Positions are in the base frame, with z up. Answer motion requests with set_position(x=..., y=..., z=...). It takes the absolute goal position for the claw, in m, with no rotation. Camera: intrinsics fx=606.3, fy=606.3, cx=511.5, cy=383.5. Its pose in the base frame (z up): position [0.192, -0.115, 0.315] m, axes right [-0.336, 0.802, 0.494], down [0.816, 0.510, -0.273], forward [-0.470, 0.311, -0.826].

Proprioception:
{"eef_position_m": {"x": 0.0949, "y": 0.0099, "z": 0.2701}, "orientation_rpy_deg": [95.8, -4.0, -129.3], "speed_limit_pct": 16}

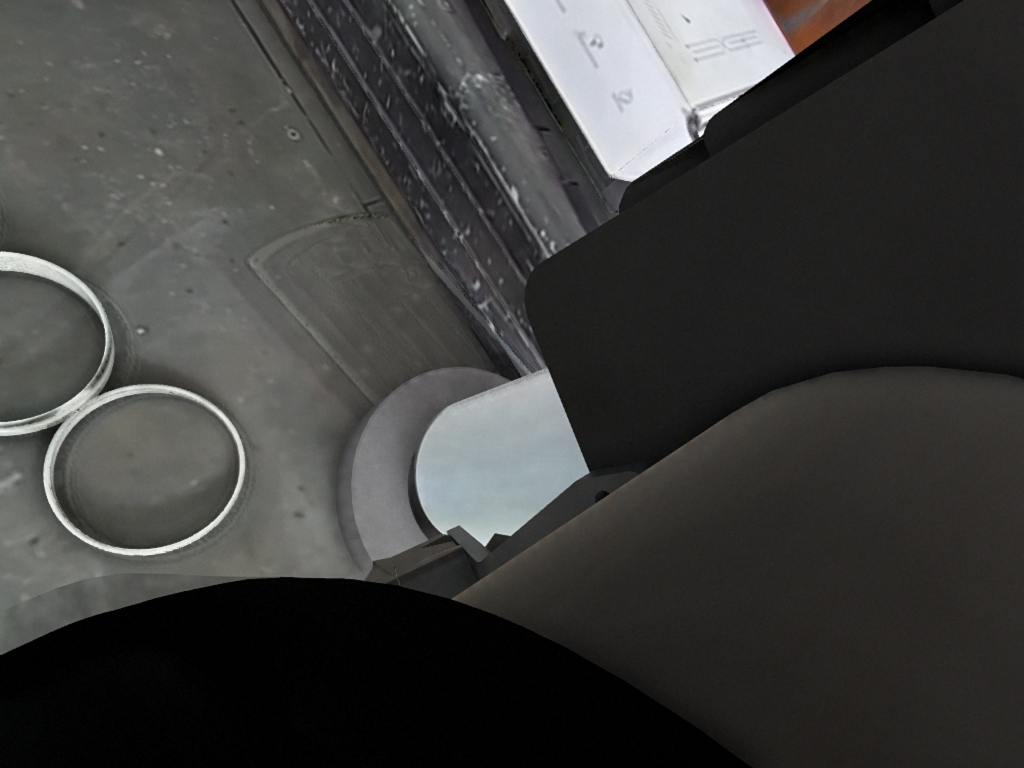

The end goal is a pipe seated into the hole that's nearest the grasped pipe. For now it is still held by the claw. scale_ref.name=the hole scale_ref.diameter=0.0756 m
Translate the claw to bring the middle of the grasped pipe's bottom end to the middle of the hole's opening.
set_position(x=0.1001, y=0.0140, z=0.2622)

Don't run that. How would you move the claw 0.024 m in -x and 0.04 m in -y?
set_position(x=0.0709, y=-0.0301, z=0.2701)
